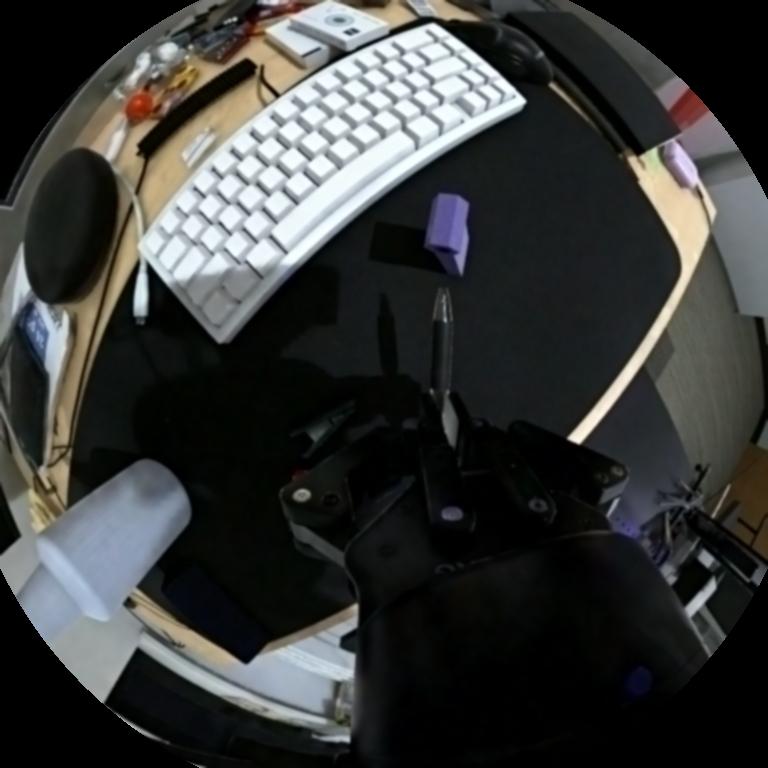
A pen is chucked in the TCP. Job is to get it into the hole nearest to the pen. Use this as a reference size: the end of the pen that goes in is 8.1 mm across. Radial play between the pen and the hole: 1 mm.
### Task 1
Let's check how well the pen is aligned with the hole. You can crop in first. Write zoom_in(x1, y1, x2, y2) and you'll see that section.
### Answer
zoom_in(380, 210, 530, 360)
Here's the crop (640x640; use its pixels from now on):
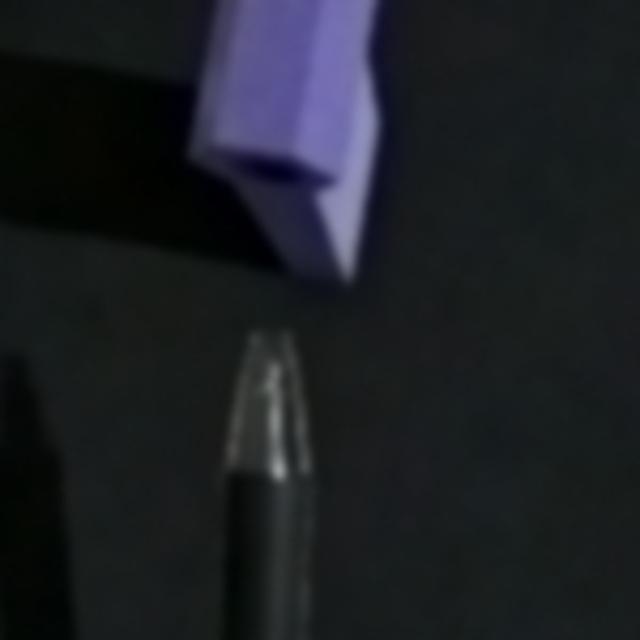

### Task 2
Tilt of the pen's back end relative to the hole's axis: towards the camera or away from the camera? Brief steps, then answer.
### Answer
If it were straight, the pen would be seen about 81° from end-on
It's seen about 92° from end-on
Its back end leans 92 - 81 = 11° away from the camera, so its leading end points towards the camera
Final answer: Away

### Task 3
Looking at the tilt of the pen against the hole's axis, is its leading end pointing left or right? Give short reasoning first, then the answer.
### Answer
Leading end at [270, 330]
30 mm back along its center line: [265, 570]
If it were straight, that would be at [221, 571]
The difference has a component of 44.6 px right
At about 8.09 px/mm, that's 44.6 / 8.09 = 5.5 mm
Its back end leans asin(5.5 / 30) = 11° that way, so its leading end points left
Final answer: Left

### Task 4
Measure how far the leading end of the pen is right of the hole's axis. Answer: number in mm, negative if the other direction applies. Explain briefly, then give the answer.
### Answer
Leading end at [270, 330], hole at [264, 170]
Gap along the axis ≈ 19.9 mm
Pushed straight in, it lands at [300, 177]
Its miss has a component of 36.0 px right
Scale that way ≈ 8.21 px/mm
Offset = 36.0 / 8.21 = 4.4 mm
Final answer: +4.4
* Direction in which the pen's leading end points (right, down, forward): [-0.02, -0.93, -0.36]
